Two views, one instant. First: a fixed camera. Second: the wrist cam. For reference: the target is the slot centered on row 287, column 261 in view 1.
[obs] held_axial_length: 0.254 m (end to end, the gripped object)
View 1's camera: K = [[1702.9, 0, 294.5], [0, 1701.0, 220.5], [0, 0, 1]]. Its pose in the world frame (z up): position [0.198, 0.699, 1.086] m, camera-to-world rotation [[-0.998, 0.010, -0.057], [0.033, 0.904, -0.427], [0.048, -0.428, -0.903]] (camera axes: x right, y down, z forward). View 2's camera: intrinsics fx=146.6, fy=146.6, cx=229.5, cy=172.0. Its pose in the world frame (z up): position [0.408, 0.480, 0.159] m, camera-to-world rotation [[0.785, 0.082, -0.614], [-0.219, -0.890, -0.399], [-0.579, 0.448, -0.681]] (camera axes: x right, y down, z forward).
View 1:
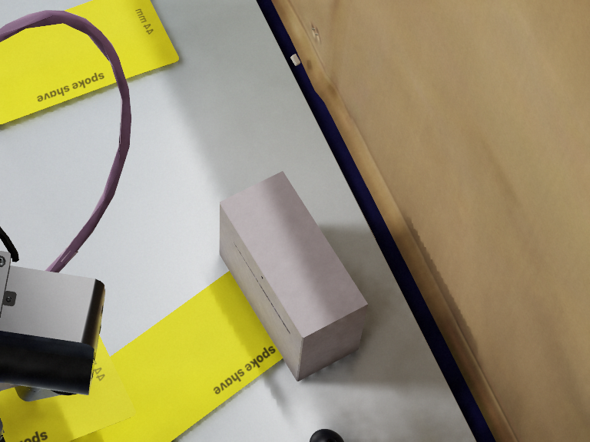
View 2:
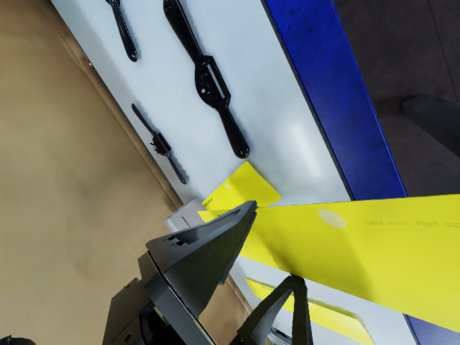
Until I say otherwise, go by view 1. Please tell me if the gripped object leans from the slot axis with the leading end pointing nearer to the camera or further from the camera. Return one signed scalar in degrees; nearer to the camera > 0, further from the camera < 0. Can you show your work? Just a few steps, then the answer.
If it were straight, the gripped object would be seen about 83° from end-on
It's seen about 78° from end-on
Its tail end leans 83 - 78 = 5° nearer to the camera, so its leading end points further from the camera
Answer: -5
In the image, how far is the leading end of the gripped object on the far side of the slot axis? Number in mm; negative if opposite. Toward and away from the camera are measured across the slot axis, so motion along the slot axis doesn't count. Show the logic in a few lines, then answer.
View 1: leading end at (113, 364), slot at (261, 287)
View 2: leading end at (210, 230), slot at (192, 230)
Let g be the gap along the axis, d the offset away from view 1's camera, and s the offset downward in view 1
s ≈ 0.6 mm
In view 1 it looks 106.2 mm out along the axis: 0.98 g + 0.22 d = 106.2
In view 2 it looks 26.6 mm out along the axis: 0.39 g + 0.89 d - 0.23 s = 26.6
Solving: g = 112.7 mm, d = -19.3 mm
Answer: -19.3
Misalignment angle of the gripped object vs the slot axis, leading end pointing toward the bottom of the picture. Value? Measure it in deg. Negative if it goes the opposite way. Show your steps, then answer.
Leading end at (113, 364)
50 mm back along its center line: (40, 392)
If it were straight, that would be at (42, 400)
The difference has a component of 7.9 px toward the top of the picture
At about 1.59 px/mm, that's 7.9 / 1.59 = 5.0 mm
Its tail end leans asin(5.0 / 50) = 6° that way, so its leading end points toward the bottom of the picture
Answer: 6
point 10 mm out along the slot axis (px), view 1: (248, 294)
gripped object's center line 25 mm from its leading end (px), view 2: (218, 232)
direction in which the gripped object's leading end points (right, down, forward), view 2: [-0.55, 0.24, 0.80]
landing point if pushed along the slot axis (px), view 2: (184, 233)
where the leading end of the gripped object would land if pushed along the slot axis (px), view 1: (267, 285)
